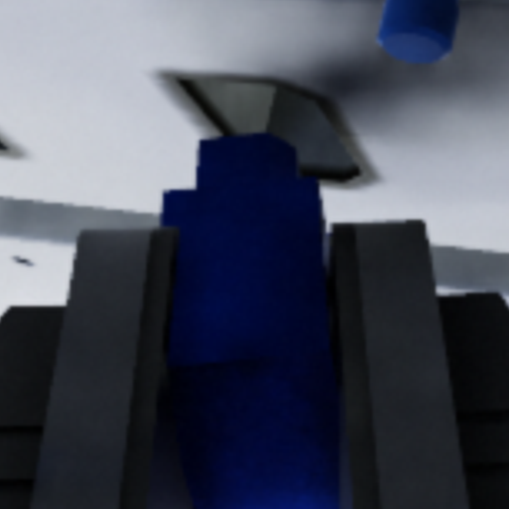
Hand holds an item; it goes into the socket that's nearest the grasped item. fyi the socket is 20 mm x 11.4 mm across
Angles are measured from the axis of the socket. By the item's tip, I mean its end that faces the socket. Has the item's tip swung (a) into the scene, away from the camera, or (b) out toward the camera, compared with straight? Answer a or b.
a
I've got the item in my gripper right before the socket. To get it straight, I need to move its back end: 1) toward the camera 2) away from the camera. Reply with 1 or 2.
2
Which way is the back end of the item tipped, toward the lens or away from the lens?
Toward the lens
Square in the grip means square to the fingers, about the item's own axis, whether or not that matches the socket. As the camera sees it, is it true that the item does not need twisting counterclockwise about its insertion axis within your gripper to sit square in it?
Yes
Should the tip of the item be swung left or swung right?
It should be swung right.
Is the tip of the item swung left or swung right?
It's swung left.
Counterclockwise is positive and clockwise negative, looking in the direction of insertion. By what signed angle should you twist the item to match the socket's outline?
+8°
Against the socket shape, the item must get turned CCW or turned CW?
CCW
